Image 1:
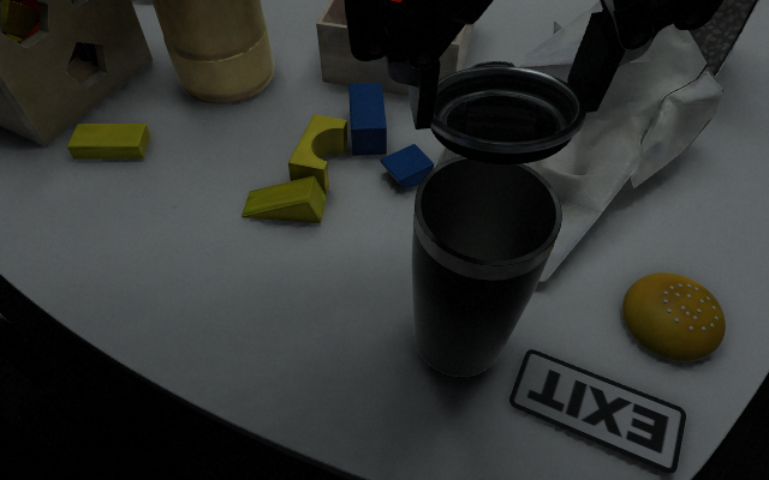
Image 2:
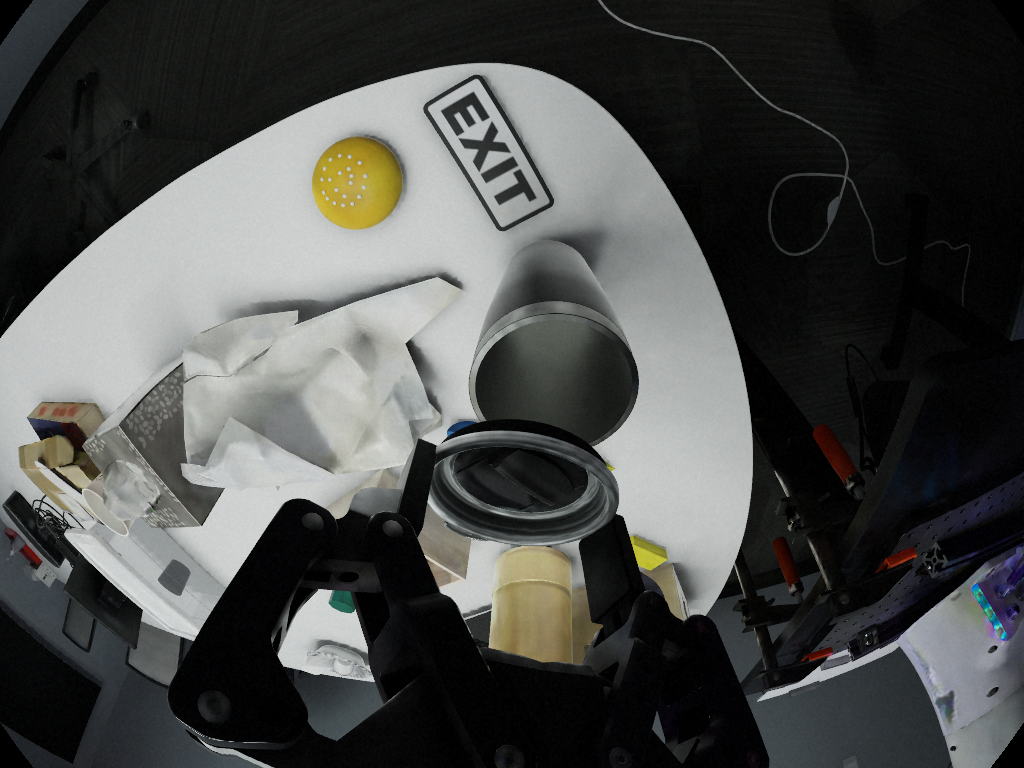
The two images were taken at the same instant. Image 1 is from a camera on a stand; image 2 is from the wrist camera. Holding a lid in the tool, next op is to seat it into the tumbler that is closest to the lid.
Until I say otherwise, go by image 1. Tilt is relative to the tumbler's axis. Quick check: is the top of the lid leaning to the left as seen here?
Yes.
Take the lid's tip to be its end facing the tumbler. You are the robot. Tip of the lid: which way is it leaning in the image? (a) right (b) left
a
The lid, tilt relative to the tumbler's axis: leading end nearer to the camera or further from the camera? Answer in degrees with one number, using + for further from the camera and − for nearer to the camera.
-10
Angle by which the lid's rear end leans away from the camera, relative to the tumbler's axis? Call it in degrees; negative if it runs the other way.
10
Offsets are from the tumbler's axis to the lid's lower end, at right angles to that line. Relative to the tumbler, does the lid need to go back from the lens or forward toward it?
Forward toward the lens, 18 mm.
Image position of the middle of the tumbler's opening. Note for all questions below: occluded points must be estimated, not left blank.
(487, 205)
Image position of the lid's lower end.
(500, 125)
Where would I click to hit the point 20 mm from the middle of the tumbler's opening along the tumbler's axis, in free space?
(494, 177)
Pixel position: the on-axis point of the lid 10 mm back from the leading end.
(502, 105)
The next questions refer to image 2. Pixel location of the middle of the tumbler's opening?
(554, 392)
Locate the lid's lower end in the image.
(520, 475)
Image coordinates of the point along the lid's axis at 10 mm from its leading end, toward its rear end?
(517, 499)
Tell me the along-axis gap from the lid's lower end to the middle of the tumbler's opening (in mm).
35 mm
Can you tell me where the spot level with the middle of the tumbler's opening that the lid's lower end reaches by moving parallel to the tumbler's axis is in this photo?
(523, 416)
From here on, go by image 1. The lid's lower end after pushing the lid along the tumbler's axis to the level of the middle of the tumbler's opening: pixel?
(489, 178)
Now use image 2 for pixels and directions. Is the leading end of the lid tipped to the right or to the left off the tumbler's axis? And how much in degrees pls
right, 5°
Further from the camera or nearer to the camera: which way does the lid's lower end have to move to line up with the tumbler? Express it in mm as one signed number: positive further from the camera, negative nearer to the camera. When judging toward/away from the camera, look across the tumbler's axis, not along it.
-13
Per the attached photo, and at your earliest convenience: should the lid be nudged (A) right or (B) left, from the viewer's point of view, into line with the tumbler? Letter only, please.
A
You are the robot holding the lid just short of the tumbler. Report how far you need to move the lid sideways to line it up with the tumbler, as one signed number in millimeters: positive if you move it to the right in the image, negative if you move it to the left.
+13 mm
